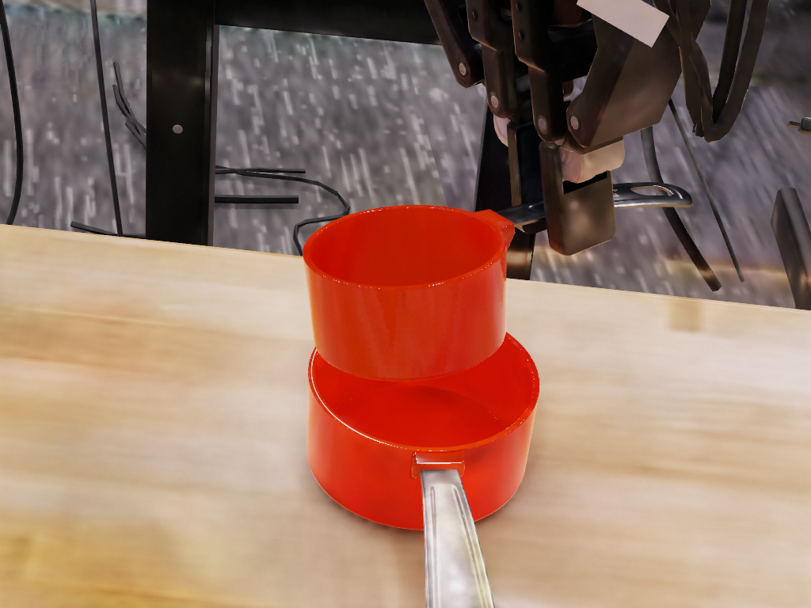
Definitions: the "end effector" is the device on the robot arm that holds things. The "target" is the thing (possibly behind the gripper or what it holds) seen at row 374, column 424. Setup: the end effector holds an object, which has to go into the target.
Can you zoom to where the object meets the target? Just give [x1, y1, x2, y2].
[200, 100, 670, 570]
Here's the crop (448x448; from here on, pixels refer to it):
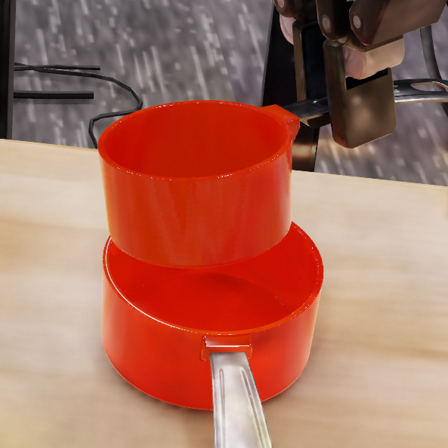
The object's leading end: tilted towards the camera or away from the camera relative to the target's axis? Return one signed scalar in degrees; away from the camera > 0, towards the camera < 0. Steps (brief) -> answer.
If it were straight, the object would be seen about 52° from end-on
It's seen about 63° from end-on
Its top leans 63 - 52 = 11° away from the camera, so its leading end points towards the camera
So: -11
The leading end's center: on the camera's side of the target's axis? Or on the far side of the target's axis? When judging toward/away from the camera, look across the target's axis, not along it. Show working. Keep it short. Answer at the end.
Leading end at (200, 227), target at (213, 262)
Gap along the axis ≈ 11.0 mm
Pushed straight in, it lands at (198, 254)
Its miss has a component of 6.5 px away from the camera
Scale that way ≈ 1.9 px/mm
Offset = 6.5 / 1.9 = 3.4 mm
So: Far side
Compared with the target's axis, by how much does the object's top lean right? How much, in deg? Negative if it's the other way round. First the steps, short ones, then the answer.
Leading end at (200, 227)
30 mm back along its center line: (194, 144)
If it were straight, that would be at (207, 153)
The difference has a component of 13.6 px left
At about 3.14 px/mm, that's 13.6 / 3.14 = 4.3 mm
Its top leans asin(4.3 / 30) = 8° that way, so its leading end points right
So: -8
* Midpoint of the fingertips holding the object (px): (347, 124)
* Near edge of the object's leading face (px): (193, 270)
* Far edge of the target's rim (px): (219, 199)
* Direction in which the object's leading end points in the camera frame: [0.06, 0.90, 0.44]
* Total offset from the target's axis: 6.4 mm
